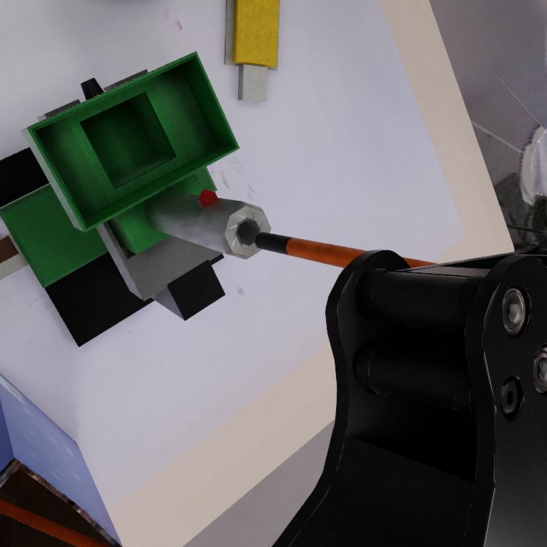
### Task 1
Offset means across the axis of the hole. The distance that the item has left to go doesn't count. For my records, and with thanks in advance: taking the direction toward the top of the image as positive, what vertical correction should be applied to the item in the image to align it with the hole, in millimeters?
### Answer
+2 mm
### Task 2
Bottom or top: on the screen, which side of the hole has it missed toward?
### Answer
bottom
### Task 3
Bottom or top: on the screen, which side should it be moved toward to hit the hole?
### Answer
top
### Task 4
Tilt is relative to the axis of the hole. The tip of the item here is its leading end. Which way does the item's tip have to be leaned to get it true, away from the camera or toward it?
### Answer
Away
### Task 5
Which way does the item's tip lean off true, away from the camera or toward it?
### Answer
Toward
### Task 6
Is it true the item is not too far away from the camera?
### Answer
No
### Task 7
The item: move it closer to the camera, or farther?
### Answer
Closer
